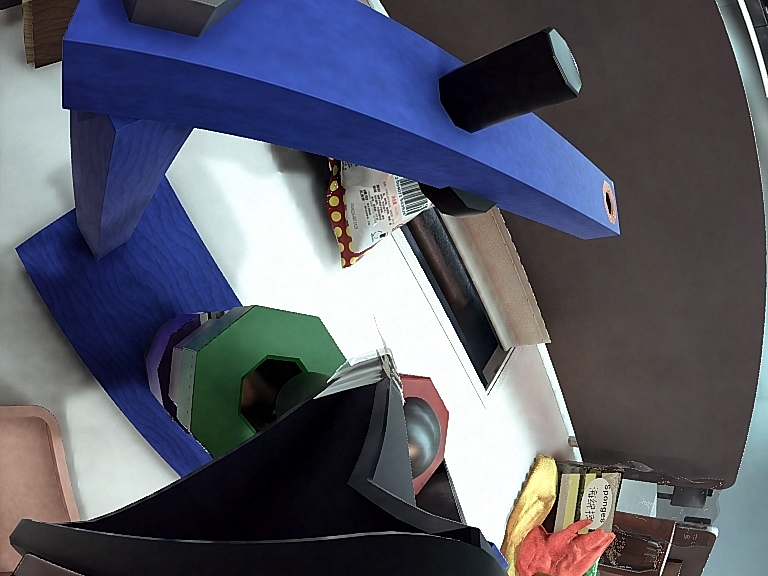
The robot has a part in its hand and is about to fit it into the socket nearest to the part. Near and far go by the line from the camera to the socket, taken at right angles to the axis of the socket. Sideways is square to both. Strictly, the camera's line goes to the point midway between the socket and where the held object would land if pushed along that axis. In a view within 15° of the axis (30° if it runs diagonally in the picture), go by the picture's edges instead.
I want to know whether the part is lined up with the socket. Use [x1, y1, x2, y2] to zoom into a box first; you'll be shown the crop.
[200, 220, 490, 510]
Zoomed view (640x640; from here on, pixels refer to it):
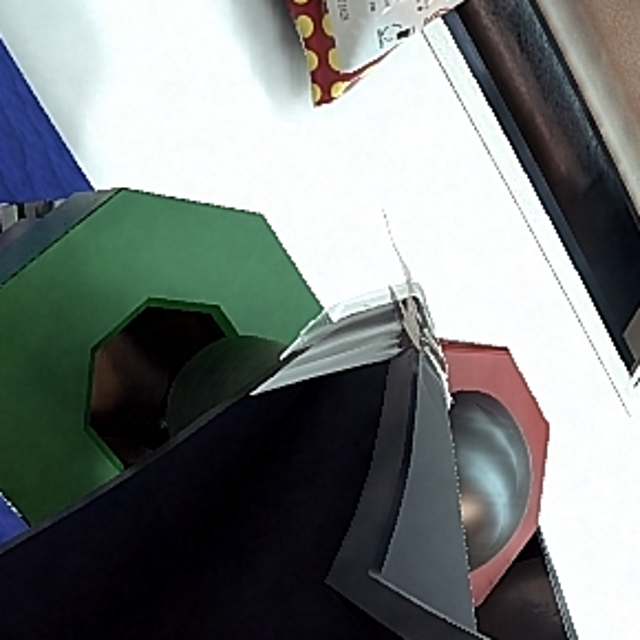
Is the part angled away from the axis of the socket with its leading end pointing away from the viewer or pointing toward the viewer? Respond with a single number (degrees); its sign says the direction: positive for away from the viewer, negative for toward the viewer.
0
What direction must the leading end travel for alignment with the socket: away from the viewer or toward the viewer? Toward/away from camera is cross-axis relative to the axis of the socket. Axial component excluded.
toward
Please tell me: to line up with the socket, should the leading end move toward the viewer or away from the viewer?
toward
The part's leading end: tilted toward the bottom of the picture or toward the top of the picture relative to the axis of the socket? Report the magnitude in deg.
1 degree up
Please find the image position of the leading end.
[224, 407]
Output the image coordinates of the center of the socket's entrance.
[173, 393]
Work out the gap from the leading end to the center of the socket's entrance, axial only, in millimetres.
2.2
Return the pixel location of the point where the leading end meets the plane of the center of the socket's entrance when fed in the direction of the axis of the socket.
[217, 405]
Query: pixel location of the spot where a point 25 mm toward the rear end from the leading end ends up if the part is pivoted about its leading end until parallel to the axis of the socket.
[315, 438]
